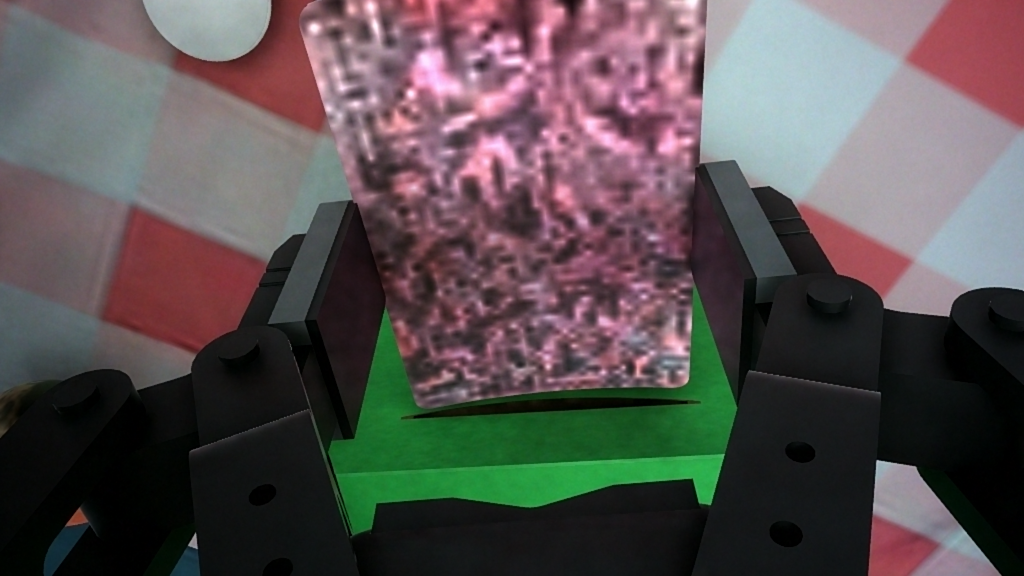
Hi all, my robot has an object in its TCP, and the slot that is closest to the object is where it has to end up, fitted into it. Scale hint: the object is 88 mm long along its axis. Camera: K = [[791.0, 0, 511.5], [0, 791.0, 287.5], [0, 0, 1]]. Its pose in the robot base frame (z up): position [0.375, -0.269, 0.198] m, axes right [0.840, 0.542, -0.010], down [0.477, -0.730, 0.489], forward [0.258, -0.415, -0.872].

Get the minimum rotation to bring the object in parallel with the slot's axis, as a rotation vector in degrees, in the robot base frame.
[-10, -8, -2]
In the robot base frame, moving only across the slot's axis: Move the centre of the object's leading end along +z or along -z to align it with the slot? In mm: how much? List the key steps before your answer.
Move right ≈ -0.6 mm, along [0.80, 0.60, -0.01]
Move farther from the camera ≈ -0.1 mm, along [0.00, 0.00, -1.00]
z: -0.6 × -0.01 + -0.1 × -1.0 = 0.1 mm
Answer: 0.1 mm +z
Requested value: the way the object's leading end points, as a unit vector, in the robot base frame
[0.62, -0.75, -0.22]
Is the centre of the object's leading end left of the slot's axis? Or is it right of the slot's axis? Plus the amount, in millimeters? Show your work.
Leading end at (551, 394), slot at (549, 405)
Gap along the axis ≈ 2.6 mm
Pushed straight in, it lands at (552, 404)
Its miss has a component of 2.7 px right
Scale that way ≈ 4.72 px/mm
Offset = 2.7 / 4.72 = 0.6 mm
Answer: 0.6 mm right
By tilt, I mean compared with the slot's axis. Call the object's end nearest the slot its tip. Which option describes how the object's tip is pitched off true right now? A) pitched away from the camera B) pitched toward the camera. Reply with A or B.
A
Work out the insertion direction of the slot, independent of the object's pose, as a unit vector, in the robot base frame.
[0.60, -0.80, 0.00]
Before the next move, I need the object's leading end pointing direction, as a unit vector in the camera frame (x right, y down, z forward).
[0.12, 0.74, 0.66]
